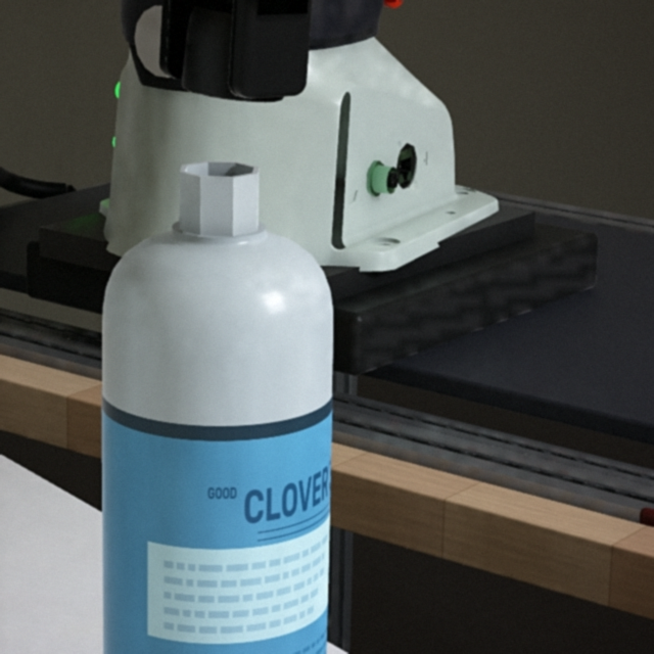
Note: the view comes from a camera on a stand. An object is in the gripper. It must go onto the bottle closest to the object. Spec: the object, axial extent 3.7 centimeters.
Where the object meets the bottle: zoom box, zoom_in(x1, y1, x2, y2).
zoom_in(140, 20, 320, 200)
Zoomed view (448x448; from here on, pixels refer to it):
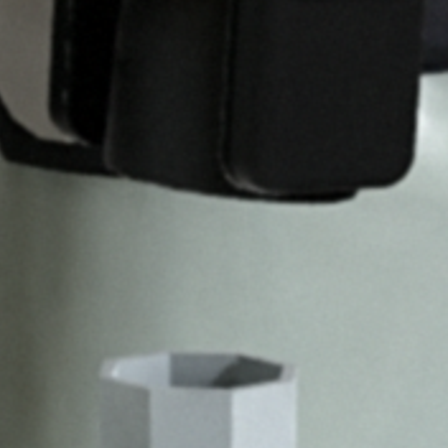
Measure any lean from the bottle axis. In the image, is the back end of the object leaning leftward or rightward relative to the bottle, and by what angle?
Rightward, 6°
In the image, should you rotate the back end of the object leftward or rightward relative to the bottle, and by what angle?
Leftward, 6°
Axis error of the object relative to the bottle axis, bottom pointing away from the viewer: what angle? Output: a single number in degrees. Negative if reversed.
-3
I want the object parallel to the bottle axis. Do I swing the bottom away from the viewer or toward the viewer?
Away
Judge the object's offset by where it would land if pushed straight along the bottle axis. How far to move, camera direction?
3.6 mm away from the camera.
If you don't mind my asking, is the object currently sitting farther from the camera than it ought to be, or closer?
closer
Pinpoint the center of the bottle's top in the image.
(198, 370)
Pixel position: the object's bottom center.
(230, 184)
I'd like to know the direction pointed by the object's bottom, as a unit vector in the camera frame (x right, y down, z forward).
[-0.12, 0.97, 0.22]
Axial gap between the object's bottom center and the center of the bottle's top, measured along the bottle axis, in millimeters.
21.1 mm
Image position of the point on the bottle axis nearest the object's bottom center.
(200, 178)
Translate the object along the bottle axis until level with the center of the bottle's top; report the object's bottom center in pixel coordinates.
(228, 377)
